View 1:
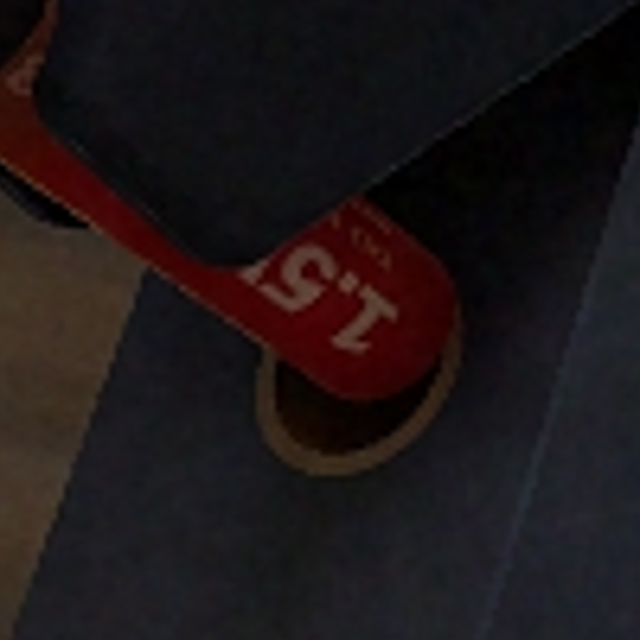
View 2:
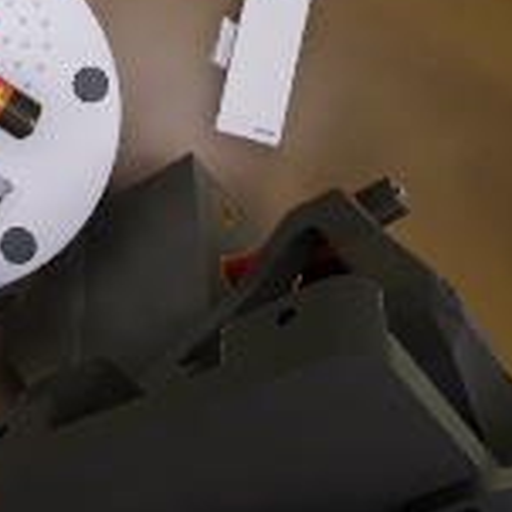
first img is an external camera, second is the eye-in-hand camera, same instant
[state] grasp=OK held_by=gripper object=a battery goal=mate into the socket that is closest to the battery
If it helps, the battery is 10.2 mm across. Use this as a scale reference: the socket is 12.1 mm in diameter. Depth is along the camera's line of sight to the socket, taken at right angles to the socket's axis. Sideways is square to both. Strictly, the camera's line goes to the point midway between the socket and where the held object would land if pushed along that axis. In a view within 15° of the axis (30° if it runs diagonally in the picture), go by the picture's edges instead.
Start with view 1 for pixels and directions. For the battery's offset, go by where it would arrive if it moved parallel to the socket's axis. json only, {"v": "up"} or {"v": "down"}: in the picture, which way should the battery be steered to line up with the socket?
{"v": "down"}
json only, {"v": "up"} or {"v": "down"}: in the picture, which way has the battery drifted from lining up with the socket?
{"v": "up"}
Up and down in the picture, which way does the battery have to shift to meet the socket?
Down
